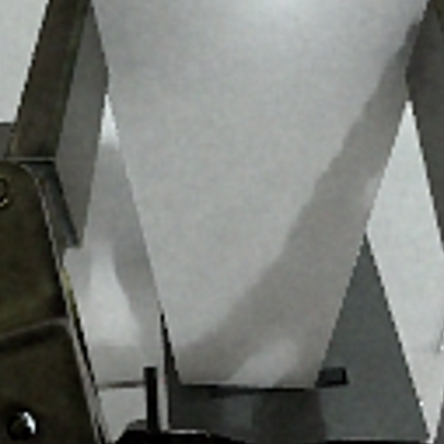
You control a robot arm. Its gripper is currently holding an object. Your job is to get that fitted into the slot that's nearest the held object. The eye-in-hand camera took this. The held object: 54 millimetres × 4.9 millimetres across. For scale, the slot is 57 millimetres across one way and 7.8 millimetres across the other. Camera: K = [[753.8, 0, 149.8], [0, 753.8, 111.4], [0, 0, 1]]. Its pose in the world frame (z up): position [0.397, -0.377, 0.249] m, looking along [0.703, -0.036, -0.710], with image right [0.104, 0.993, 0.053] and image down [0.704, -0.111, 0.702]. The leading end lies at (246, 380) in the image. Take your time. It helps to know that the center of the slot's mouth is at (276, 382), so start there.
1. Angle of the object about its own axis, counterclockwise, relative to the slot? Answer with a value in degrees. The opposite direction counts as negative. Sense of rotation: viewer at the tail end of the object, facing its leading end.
-8
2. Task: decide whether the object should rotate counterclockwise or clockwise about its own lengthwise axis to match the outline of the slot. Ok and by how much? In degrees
Counterclockwise, 8°
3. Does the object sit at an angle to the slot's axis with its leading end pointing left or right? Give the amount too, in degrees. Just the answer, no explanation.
Left, 1°
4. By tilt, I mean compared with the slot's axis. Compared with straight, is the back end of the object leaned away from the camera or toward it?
Toward the camera
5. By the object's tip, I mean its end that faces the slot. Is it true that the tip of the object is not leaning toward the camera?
Yes
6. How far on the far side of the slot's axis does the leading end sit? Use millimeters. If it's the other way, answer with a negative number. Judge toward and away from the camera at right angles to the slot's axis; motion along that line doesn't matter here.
0.0
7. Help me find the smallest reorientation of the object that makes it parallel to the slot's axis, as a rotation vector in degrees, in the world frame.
[0, -11, 0]
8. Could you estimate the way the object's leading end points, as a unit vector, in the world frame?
[0.98, 0.01, -0.19]
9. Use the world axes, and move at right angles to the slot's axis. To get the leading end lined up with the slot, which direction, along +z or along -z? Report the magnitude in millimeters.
+z, 1.9 mm
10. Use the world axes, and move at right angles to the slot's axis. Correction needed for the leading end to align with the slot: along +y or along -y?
+y
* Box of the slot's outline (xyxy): [206, 367, 349, 398]
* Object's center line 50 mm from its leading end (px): (248, 343)
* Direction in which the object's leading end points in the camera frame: [0.10, 0.55, 0.83]
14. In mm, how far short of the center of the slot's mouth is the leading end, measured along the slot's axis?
Hard to tell at this size: roughly 0 to 13 mm. A closer look would settle it.
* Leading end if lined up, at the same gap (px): (276, 381)
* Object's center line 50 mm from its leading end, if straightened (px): (245, 317)
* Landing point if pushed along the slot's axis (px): (247, 381)
